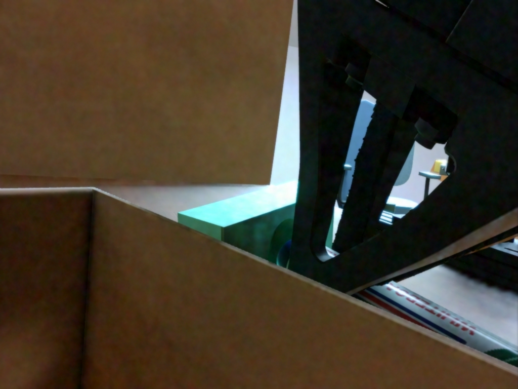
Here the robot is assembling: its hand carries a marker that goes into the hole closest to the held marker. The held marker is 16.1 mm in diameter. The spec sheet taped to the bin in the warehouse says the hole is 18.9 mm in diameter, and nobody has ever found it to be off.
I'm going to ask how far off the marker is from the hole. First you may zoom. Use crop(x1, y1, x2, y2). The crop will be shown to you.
crop(180, 139, 430, 389)
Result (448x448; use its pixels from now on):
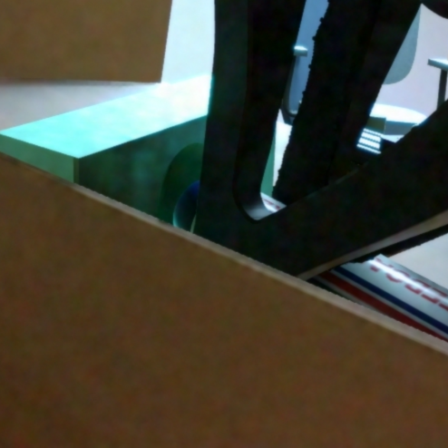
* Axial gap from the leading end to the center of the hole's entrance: 1.5 mm
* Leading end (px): (194, 206)
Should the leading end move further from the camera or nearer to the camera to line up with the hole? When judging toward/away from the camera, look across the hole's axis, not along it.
Nearer
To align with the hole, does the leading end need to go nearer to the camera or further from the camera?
Nearer
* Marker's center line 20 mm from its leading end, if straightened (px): (289, 237)
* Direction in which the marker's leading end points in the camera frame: [-0.60, -0.27, 0.75]
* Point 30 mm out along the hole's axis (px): (338, 237)
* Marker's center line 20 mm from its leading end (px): (272, 253)
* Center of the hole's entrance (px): (189, 191)
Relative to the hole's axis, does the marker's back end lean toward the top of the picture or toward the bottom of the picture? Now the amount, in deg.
9.3° down
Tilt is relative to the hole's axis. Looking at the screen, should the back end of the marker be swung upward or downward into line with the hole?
upward
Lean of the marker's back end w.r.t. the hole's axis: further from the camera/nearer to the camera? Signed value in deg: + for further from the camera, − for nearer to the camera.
-9.3
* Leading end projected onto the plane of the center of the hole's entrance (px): (188, 204)
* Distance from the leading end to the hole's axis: 2.5 mm
